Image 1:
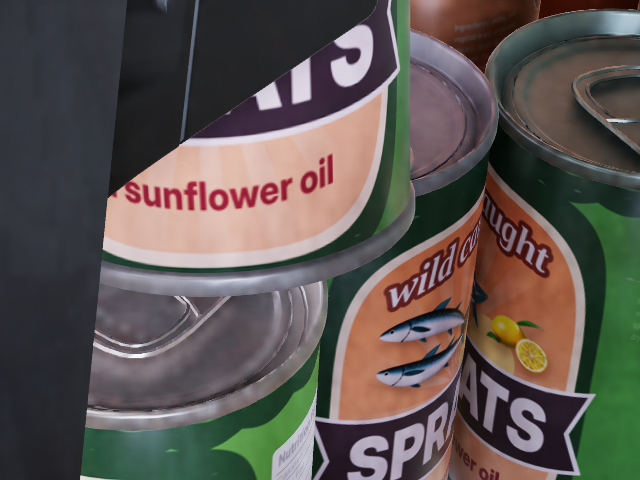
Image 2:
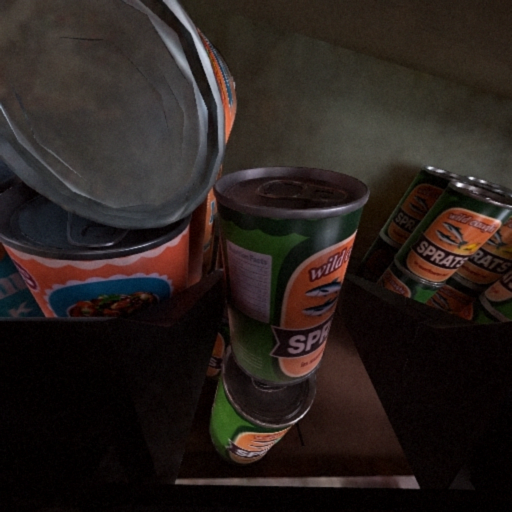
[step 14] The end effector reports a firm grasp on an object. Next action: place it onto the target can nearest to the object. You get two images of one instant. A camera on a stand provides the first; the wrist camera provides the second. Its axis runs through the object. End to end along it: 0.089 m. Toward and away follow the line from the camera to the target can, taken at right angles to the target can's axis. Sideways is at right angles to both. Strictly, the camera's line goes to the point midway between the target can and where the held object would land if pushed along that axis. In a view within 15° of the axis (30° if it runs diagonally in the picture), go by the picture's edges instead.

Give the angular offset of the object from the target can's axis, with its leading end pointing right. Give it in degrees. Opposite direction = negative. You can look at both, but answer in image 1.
3.2
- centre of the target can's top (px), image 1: (136, 285)
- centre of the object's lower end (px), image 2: (276, 338)
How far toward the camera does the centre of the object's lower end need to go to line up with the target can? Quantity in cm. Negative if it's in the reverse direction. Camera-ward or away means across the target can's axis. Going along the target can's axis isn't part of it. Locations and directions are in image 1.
0.5
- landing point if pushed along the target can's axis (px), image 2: (272, 346)
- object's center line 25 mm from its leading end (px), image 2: (278, 308)
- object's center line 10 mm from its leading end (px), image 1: (219, 145)
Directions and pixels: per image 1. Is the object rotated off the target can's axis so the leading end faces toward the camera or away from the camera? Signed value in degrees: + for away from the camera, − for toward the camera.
-12.4
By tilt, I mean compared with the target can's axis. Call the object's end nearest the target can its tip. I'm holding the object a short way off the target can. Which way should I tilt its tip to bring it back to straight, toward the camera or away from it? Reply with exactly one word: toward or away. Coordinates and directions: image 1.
away
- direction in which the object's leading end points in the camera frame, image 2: [0.00, 0.83, 0.55]
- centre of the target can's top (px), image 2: (270, 367)
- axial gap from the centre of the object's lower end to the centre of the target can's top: 0.9 cm
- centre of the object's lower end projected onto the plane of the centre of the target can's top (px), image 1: (221, 262)
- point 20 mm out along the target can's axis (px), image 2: (279, 348)
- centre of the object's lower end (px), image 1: (222, 212)
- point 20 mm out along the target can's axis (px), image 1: (135, 167)
